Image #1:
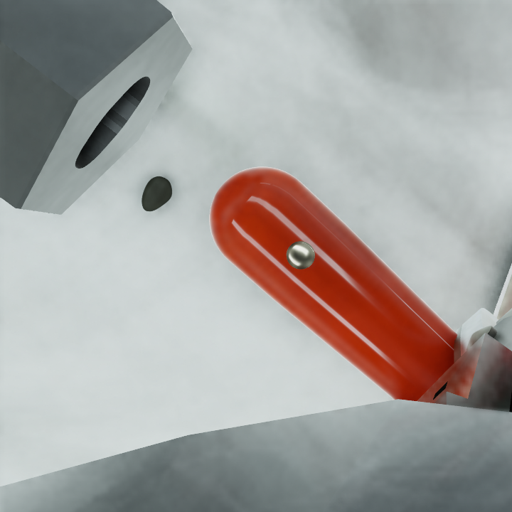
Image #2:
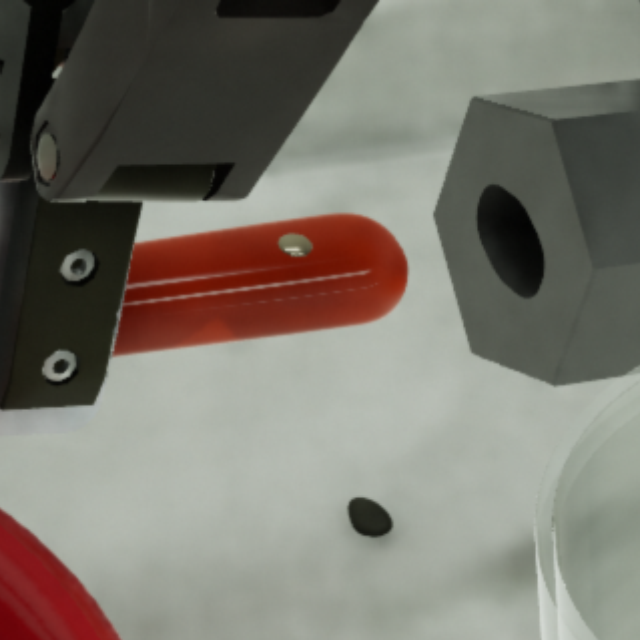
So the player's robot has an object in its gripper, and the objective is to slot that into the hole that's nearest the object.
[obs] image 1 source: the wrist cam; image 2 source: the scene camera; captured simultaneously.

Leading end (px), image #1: [223, 183]
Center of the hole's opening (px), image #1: [113, 122]
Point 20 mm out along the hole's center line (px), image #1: [215, 202]
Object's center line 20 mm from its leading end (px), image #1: [315, 266]
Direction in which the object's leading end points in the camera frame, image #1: [-0.70, -0.65, -0.28]
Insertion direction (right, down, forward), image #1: [-0.77, -0.61, -0.19]
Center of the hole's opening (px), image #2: [510, 240]
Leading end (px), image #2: [402, 260]
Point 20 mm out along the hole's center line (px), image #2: [385, 256]
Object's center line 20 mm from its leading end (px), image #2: [264, 280]
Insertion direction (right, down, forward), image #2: [0.85, -0.13, 0.51]
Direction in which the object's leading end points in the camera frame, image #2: [0.90, -0.15, 0.40]
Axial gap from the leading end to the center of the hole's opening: 19.4 mm
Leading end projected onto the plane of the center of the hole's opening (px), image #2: [524, 244]
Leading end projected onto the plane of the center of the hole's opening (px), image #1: [122, 105]
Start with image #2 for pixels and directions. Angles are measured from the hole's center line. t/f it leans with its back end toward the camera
false
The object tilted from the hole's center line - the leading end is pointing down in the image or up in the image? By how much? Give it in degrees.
1° up
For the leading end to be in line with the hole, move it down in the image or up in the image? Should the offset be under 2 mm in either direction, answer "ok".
ok
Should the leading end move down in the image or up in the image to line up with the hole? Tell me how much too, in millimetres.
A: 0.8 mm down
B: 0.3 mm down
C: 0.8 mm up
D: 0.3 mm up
C
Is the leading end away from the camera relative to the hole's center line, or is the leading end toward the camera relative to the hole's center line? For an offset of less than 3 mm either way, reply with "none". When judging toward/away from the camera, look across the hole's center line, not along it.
Toward
